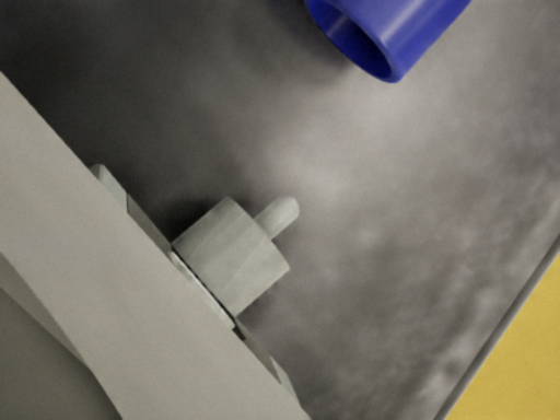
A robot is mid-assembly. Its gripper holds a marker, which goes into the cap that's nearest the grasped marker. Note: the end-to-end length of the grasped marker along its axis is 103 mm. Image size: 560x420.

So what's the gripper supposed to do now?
Swing the marker's tail end 8 degrees right and 9 degrees farther from the camera, pivoting on its leading end. Move the marker 9.6 mm left and 4.0 mm closer to the camera. Then guide it straight in.
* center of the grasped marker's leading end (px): (295, 200)
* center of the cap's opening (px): (350, 39)
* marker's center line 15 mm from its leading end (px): (217, 268)
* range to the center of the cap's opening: 9.1 cm
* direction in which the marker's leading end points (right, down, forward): [0.75, -0.64, 0.15]
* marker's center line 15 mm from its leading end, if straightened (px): (226, 276)
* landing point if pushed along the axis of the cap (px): (394, 91)
